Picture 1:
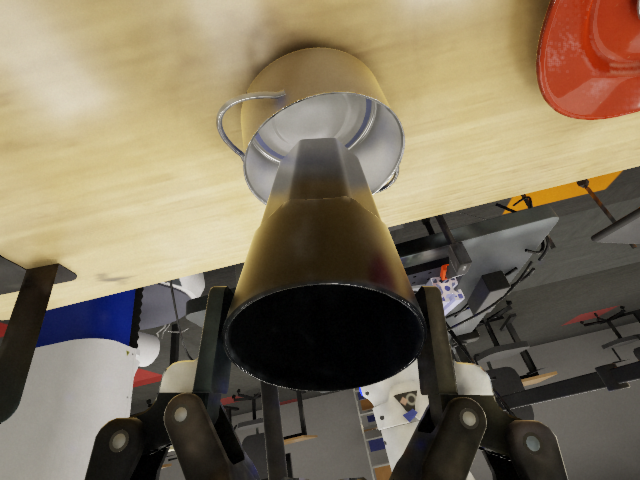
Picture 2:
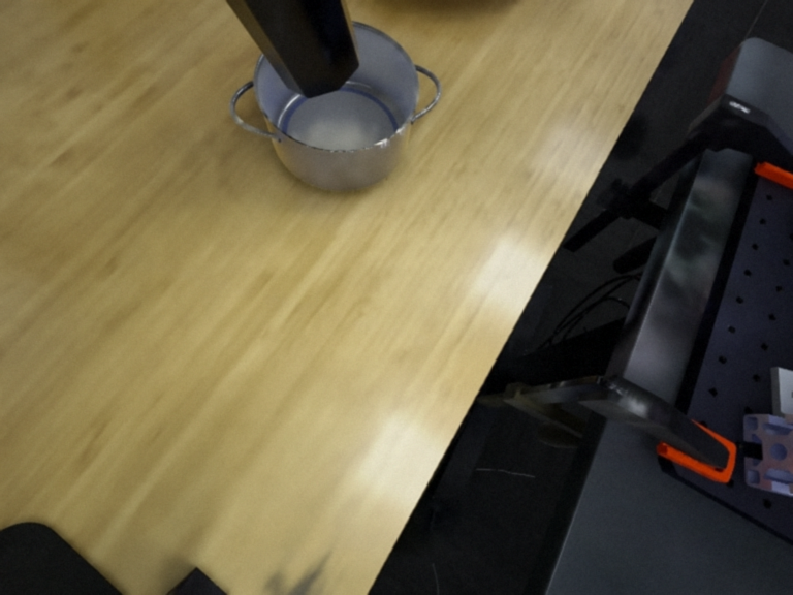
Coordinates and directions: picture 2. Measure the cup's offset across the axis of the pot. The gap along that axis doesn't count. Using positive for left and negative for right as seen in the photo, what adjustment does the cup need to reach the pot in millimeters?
-9.8 mm
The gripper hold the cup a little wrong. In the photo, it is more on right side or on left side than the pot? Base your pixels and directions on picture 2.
Left side
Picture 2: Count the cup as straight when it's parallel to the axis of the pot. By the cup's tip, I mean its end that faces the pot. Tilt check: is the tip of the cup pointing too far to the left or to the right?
right
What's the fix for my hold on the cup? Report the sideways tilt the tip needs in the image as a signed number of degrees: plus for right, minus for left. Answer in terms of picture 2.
-19°
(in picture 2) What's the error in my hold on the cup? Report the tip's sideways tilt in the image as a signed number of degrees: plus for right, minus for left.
19°
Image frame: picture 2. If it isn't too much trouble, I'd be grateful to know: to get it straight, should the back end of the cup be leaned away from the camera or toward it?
Toward
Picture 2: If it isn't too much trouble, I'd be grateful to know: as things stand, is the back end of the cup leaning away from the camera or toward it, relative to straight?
Away
